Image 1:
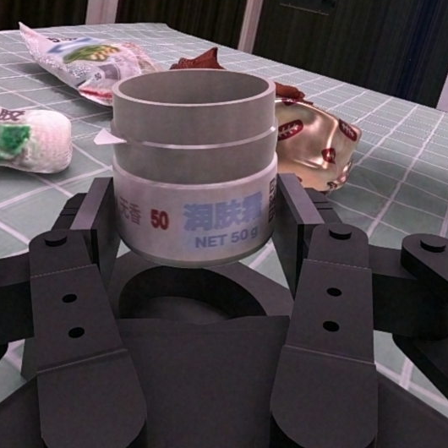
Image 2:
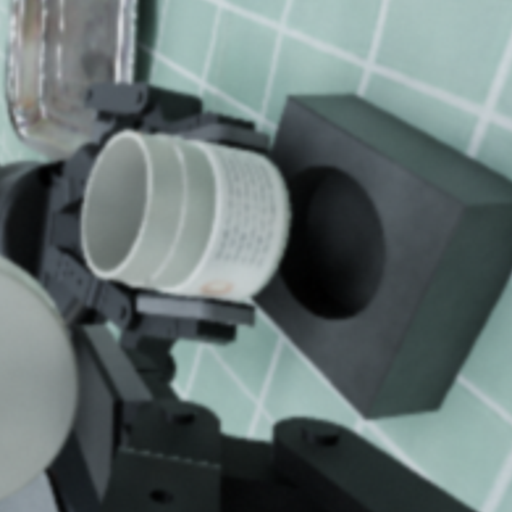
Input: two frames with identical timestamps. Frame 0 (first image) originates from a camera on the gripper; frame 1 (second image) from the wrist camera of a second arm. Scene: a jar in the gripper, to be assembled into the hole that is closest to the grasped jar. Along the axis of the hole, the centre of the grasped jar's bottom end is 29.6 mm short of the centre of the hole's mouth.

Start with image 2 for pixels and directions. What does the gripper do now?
Tilt the jar's rear end 13 degrees down in the image, pivoting on its leading end. Shift the jar 6.2 mm down in the image and 0.9 mm farther from the camera. Then slide it straight in.
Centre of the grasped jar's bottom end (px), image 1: (195, 228)
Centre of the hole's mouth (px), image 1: (195, 311)
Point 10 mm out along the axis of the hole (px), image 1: (201, 286)
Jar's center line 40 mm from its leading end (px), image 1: (193, 104)
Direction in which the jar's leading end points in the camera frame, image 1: [0.02, 0.95, 0.30]
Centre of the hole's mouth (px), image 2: (322, 242)
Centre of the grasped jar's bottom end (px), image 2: (243, 228)
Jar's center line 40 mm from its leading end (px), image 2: (130, 207)
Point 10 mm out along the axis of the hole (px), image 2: (296, 244)
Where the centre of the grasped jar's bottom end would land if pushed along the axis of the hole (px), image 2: (322, 223)
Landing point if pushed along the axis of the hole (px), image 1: (176, 306)
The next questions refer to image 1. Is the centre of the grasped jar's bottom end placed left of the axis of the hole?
Yes
